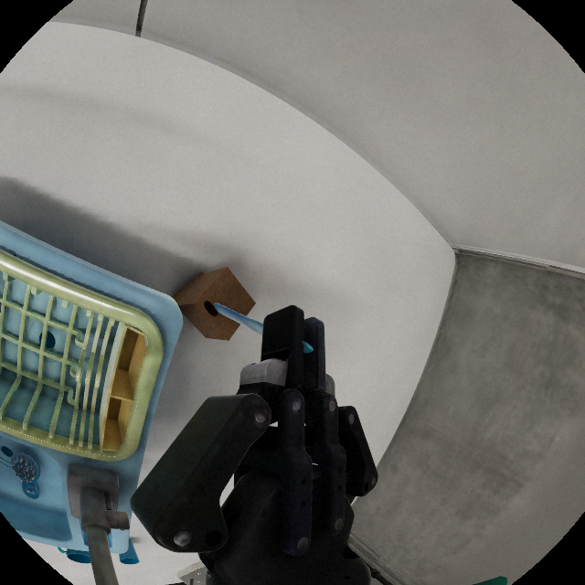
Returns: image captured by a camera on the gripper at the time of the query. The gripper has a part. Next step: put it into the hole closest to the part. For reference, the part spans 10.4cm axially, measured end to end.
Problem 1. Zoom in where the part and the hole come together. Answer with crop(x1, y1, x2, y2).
crop(170, 250, 270, 350)
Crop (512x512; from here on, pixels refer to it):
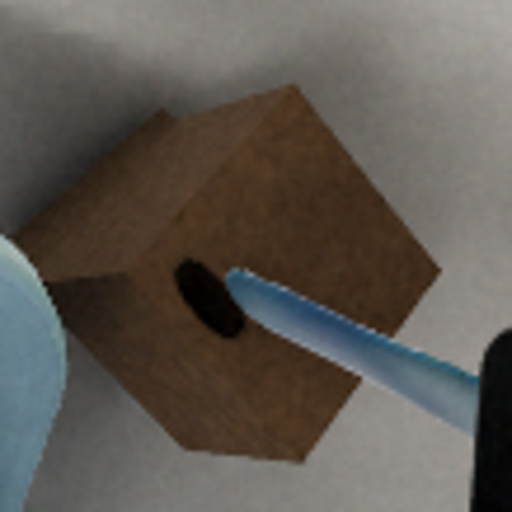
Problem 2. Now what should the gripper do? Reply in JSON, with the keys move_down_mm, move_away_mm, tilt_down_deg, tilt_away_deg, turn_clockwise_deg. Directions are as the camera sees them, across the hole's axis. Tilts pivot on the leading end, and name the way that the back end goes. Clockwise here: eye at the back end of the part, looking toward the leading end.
{"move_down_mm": 1.2, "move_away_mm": 7.0, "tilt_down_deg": -14, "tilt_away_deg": 7, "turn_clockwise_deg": 0}
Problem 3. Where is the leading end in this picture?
(235, 289)
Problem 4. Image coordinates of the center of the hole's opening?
(210, 299)
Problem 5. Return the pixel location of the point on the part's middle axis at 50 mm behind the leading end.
(410, 375)
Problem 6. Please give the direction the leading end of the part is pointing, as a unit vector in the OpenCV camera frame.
[-0.66, -0.15, 0.74]
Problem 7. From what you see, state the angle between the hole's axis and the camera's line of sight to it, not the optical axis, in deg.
29.4°
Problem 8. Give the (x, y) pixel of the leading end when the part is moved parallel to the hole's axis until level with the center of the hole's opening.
(172, 295)
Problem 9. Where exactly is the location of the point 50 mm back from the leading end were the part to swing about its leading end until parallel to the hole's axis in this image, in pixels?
(448, 270)
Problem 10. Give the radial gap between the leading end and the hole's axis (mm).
7.1 mm
